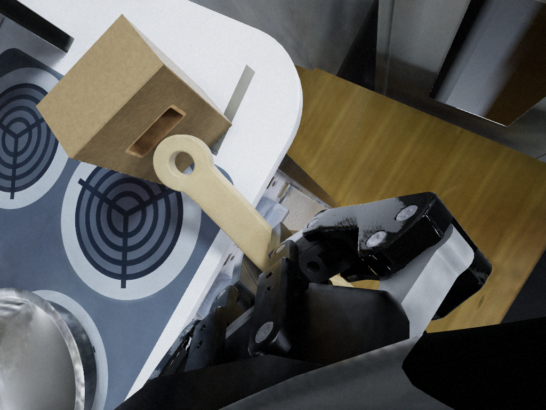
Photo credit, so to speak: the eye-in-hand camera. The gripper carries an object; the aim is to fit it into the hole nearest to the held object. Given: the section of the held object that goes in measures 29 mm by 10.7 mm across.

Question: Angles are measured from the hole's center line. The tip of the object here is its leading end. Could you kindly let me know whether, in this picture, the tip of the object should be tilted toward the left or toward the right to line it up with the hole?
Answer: The tip should be tilted toward the right.

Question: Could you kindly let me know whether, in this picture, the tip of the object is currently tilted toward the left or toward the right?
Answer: The tip is tilted toward the left.

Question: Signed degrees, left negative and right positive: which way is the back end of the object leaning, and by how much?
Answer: +7°

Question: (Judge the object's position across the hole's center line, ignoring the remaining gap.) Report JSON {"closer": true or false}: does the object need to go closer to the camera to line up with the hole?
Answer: {"closer": false}

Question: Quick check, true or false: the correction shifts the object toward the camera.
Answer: False

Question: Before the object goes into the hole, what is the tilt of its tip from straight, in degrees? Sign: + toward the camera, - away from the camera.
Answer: +21°

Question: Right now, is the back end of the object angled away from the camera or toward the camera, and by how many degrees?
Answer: Away from the camera, 21 degrees
